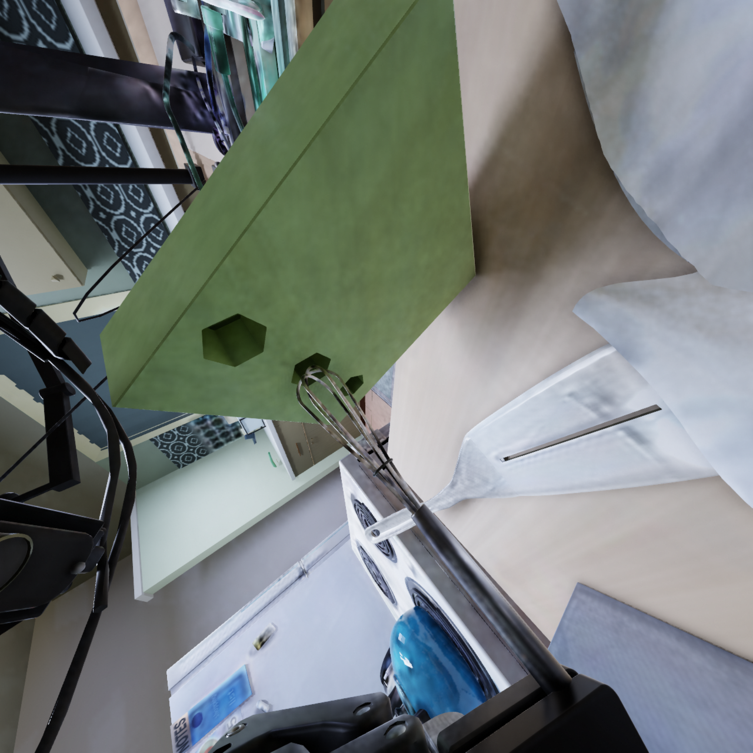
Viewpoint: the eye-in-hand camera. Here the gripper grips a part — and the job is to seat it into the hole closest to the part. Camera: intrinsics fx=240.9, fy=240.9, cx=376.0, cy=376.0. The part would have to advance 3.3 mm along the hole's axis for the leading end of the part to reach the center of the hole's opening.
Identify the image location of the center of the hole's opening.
[311, 370]
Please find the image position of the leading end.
[306, 371]
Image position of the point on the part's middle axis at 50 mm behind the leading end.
[386, 472]
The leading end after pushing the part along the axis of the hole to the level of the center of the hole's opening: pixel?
[302, 366]
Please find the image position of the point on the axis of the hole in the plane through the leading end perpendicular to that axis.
[315, 375]
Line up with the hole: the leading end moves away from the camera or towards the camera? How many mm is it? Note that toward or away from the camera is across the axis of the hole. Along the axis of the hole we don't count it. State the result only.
Away, 6 mm
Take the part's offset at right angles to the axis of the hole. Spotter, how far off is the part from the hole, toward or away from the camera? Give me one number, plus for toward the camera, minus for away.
+6 mm
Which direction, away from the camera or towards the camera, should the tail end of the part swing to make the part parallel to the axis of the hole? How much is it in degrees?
Towards, 4°
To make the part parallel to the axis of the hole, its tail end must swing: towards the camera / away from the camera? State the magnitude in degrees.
Towards, 4°
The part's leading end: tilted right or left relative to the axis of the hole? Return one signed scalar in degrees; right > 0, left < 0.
-1
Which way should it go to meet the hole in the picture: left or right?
Right
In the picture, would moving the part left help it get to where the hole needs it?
No
